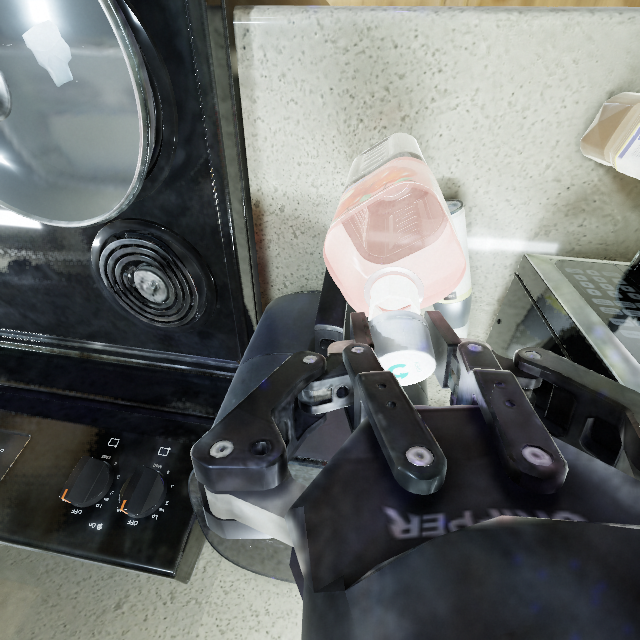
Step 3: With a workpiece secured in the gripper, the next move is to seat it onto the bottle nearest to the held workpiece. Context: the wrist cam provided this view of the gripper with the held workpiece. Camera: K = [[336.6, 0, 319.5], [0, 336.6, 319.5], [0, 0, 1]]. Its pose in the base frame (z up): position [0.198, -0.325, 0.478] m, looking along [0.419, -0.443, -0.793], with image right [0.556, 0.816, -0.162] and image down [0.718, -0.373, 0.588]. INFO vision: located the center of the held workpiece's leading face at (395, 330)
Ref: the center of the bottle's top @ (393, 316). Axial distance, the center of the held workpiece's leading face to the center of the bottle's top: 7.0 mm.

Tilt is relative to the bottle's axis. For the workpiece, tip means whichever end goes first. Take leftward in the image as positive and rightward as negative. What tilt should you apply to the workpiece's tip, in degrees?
-7°

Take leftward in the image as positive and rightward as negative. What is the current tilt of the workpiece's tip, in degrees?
7°

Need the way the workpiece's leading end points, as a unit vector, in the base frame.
[-0.27, -0.01, -0.96]

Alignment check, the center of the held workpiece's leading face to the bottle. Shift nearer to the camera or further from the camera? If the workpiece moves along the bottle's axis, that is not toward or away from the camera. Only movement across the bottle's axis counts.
Nearer

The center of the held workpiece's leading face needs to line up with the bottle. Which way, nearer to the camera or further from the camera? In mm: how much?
Nearer, 3.6 mm

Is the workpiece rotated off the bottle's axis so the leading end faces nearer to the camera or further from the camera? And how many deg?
Nearer, 14°

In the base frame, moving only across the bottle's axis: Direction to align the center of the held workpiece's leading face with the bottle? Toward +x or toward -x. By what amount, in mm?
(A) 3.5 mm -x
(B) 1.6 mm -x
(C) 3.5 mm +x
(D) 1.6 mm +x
A

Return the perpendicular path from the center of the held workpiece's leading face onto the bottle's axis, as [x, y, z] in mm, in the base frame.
[-3.5, 1.0, 0.0]

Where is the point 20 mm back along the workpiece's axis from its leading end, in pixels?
(401, 364)

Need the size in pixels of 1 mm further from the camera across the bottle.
1.6

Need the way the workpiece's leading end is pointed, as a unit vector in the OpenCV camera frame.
[0.00, -0.76, 0.66]

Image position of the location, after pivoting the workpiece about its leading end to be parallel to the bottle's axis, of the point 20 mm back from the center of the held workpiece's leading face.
(396, 357)

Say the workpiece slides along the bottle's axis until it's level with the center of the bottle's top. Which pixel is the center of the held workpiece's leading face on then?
(395, 322)
